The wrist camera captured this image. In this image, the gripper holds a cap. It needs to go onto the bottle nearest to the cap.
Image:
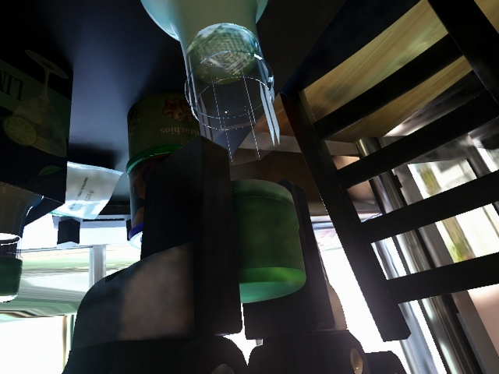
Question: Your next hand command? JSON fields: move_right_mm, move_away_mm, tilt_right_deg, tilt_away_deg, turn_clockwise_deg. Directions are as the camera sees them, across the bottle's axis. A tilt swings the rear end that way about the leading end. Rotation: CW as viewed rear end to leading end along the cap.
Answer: {"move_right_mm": 3.7, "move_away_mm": -1.7, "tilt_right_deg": 4, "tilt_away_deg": 6, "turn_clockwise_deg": 0}
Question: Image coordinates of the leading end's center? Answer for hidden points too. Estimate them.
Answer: [240, 206]
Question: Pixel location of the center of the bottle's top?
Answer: [242, 145]
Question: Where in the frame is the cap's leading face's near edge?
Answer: [233, 179]
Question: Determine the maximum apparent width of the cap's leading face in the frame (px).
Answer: 106 px
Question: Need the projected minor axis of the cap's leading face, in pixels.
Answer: 48 px
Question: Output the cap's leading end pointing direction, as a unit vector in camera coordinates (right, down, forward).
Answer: [-0.11, -0.86, 0.49]
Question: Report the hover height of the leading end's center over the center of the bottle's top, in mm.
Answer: 15.5 mm
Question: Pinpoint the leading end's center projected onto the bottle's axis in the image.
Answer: [254, 200]
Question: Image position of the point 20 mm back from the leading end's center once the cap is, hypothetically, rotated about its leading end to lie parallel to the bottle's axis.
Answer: [257, 291]
